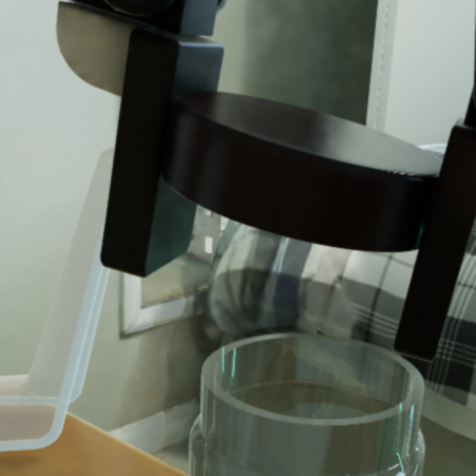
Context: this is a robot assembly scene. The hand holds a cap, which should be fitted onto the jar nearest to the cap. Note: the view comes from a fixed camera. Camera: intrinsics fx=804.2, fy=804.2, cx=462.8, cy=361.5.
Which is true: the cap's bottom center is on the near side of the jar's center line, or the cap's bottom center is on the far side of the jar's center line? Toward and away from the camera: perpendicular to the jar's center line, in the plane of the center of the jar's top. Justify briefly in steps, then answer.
Bottom at (303,203), jar at (316,373)
Gap along the axis ≈ 29.2 mm
Pushed straight on, it lands at (291,365)
Its miss has a component of 6.7 px to the far side
Scale that way ≈ 2.3 px/mm
Offset = 6.7 / 2.3 = 2.9 mm
Answer: Far side
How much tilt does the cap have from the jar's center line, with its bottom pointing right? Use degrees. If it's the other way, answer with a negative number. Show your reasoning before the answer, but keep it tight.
Bottom at (303,203)
10 mm back along its center line: (316,143)
If it were straight, that would be at (307,141)
The difference has a component of 8.7 px right
At about 6.4 px/mm, that's 8.7 / 6.4 = 1.4 mm
Its tail end leans asin(1.4 / 10) = 8° that way, so its bottom points left
Answer: -8
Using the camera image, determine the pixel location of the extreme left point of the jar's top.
(201,365)
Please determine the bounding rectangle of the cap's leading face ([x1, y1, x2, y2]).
[162, 160, 432, 253]
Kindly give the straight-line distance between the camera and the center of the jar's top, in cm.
14.4 cm
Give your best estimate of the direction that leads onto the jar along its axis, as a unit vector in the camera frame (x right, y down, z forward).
[-0.15, 0.91, 0.38]
